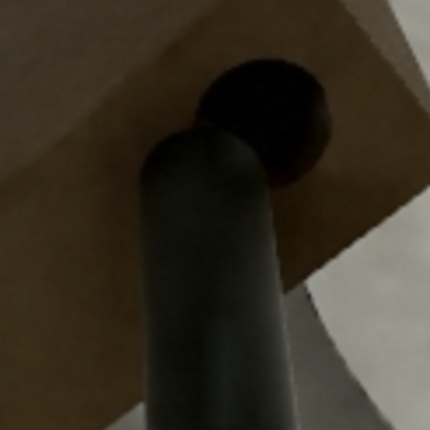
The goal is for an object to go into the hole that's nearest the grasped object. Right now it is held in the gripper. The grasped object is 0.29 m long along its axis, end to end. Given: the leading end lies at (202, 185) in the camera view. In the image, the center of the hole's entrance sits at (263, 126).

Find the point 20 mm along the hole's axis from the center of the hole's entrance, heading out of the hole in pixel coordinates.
(314, 276)

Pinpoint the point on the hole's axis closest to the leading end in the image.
(270, 146)

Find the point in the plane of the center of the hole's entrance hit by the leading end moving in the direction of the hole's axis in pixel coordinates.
(196, 165)

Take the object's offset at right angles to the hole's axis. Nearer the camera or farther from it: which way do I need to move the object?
Nearer the camera.

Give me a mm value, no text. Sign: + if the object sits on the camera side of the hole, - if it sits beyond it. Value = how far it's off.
-1.2

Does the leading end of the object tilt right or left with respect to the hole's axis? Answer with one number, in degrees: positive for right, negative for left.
+6

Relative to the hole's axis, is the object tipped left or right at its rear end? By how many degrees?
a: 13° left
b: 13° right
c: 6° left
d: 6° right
c

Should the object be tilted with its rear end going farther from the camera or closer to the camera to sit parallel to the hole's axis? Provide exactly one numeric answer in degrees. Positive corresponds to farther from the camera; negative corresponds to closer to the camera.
+5

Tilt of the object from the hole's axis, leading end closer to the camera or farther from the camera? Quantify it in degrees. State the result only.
farther, 5°

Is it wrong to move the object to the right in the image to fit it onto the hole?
No

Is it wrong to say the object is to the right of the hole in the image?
Yes
